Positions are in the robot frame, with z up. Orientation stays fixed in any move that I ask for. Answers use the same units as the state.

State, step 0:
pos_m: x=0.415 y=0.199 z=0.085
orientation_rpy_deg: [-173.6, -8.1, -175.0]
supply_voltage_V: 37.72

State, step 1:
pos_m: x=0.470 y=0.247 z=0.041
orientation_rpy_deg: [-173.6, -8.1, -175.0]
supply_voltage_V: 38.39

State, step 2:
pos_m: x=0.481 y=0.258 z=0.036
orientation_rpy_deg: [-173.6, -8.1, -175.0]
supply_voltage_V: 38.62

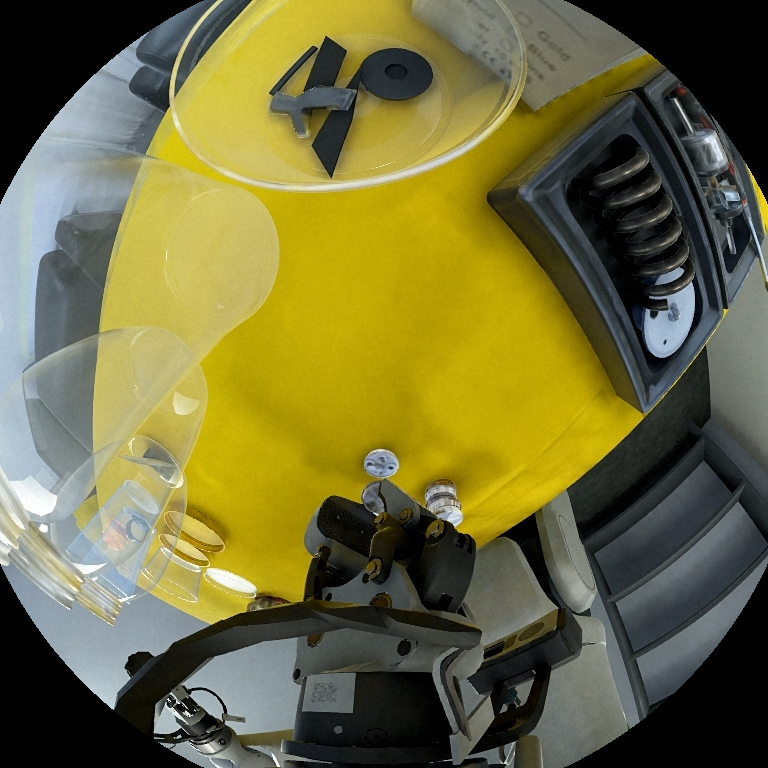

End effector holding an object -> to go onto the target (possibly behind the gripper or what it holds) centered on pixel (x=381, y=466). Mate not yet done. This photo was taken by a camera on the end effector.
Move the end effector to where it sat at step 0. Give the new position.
x=0.415 y=0.199 z=0.085
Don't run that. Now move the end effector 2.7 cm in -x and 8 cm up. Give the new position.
x=0.454 y=0.258 z=0.116
